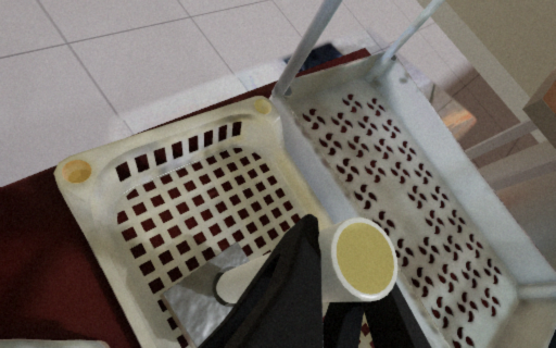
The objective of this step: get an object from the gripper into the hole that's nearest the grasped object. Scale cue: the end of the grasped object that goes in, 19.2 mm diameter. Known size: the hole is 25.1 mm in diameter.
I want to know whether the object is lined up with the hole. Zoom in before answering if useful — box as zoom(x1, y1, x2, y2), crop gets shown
zoom(170, 230, 280, 340)
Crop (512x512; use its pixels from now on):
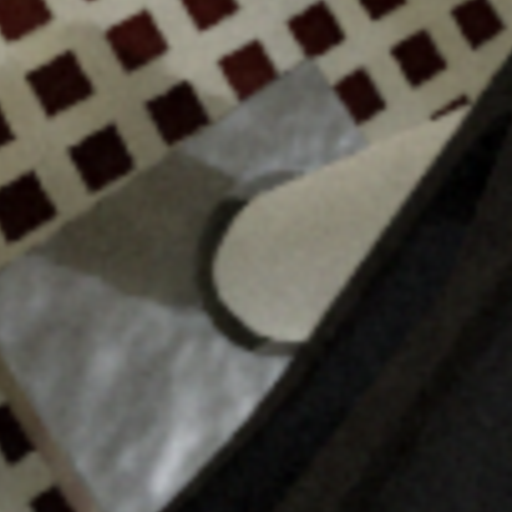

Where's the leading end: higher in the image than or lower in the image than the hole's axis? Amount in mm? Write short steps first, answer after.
Leading end at [267, 267], hole at [284, 261]
Gap along the axis ≈ 3.1 mm
Pushed straight in, it lands at [261, 268]
Its miss has a component of 7.3 px down in the image
Scale that way ≈ 7.47 px/mm
Offset = 7.3 / 7.47 = 1.0 mm
Final answer: 1.0 mm lower
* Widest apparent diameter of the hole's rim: 189 px
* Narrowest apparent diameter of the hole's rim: 173 px
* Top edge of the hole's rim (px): [289, 170]
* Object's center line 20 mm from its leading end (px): [304, 259]
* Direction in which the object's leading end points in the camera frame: [-0.38, 0.38, 0.84]
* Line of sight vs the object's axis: 14 degrees
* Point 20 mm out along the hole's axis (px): [321, 252]
